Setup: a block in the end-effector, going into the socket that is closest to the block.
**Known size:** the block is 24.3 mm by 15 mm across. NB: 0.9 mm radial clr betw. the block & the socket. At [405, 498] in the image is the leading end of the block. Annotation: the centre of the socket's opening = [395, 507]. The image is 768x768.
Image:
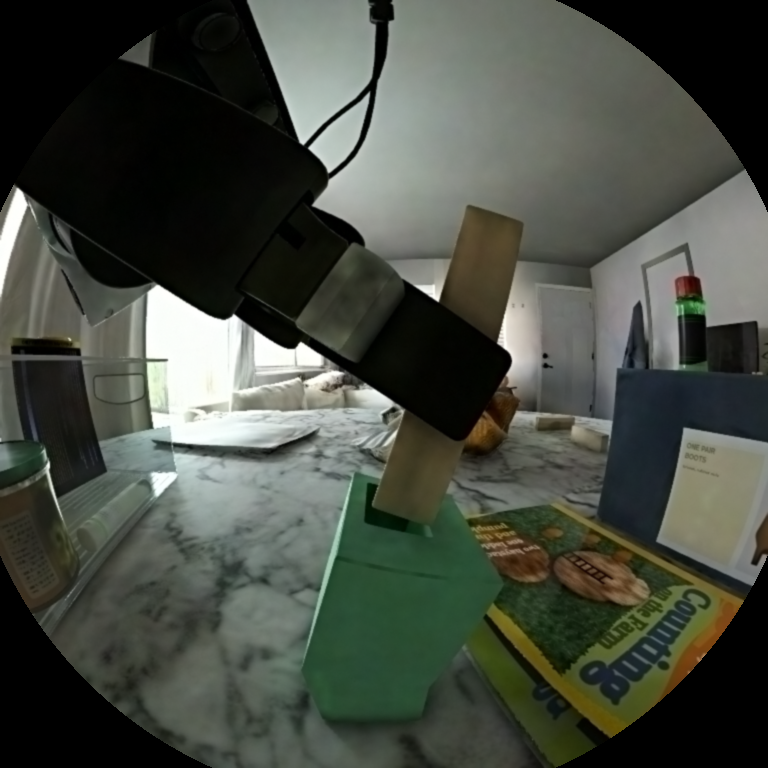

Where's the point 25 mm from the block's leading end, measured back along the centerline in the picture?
[436, 412]

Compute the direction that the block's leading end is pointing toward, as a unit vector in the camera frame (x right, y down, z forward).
[-0.31, 0.95, 0.04]

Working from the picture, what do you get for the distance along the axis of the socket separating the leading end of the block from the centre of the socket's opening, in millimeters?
2.8

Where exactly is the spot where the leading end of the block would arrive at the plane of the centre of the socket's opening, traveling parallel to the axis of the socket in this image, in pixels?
[402, 507]

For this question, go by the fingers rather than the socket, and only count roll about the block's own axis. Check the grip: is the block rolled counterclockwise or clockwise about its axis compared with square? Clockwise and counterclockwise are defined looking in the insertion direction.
Clockwise

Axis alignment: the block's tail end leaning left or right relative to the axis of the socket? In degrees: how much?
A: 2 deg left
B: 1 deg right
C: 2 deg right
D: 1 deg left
C

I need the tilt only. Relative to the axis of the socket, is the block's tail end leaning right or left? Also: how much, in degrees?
2 deg right

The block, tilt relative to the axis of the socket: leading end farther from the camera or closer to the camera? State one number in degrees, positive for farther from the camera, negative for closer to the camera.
+1

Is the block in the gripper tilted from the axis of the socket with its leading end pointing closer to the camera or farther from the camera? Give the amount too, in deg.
1 deg farther

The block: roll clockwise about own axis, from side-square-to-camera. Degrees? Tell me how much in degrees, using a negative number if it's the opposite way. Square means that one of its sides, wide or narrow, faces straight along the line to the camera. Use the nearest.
-4

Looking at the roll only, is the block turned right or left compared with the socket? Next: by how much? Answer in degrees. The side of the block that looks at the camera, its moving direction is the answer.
10 deg left

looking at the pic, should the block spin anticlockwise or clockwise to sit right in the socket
anticlockwise

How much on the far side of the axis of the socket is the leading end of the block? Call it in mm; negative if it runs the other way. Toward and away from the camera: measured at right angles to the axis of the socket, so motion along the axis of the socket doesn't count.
+0.8

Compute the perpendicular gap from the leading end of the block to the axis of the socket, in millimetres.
1.9
